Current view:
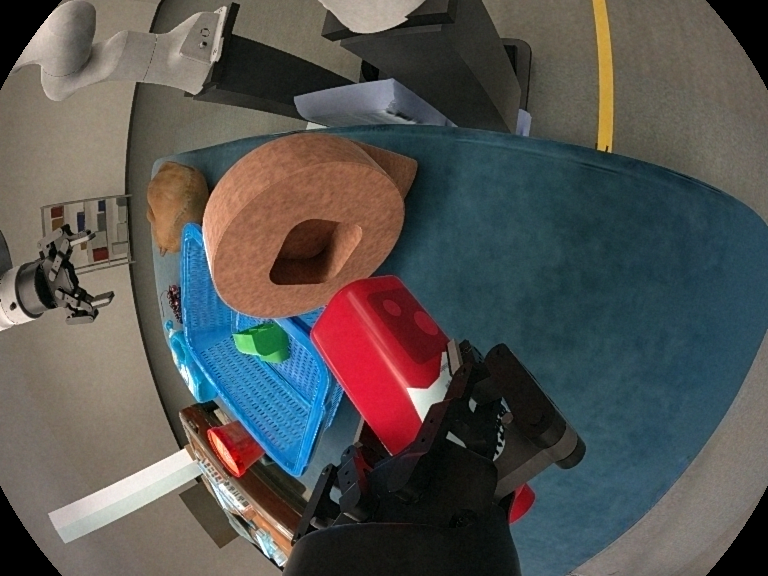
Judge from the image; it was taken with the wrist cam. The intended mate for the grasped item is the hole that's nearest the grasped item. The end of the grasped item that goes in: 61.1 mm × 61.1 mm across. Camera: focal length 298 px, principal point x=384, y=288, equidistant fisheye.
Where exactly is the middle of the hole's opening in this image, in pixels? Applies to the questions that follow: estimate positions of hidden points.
x=316, y=255
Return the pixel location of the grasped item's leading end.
x=352, y=305
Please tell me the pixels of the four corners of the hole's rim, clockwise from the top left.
x=296, y=216, x=369, y=226, x=331, y=283, x=263, y=285
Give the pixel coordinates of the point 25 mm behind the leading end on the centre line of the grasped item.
x=373, y=333
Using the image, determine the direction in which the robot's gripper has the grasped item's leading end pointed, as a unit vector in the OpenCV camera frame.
[-0.59, -0.73, 0.35]
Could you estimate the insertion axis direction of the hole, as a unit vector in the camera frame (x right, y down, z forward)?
[-0.51, -0.75, 0.42]
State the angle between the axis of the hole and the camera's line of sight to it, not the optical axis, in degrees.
53 deg
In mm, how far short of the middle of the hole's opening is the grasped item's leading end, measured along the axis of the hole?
41.4 mm
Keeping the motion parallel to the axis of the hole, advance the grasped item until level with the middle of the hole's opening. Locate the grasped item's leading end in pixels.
x=327, y=262
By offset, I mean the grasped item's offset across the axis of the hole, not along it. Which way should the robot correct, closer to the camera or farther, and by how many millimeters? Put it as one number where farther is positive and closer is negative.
-14.0 mm
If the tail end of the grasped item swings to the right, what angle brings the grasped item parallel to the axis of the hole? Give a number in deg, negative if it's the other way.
-5
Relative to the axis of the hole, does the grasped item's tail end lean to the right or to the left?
Right
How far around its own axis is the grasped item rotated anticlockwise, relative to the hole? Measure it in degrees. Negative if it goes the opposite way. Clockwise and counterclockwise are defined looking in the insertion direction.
0
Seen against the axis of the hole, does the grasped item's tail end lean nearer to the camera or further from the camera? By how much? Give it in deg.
Further, 4 deg
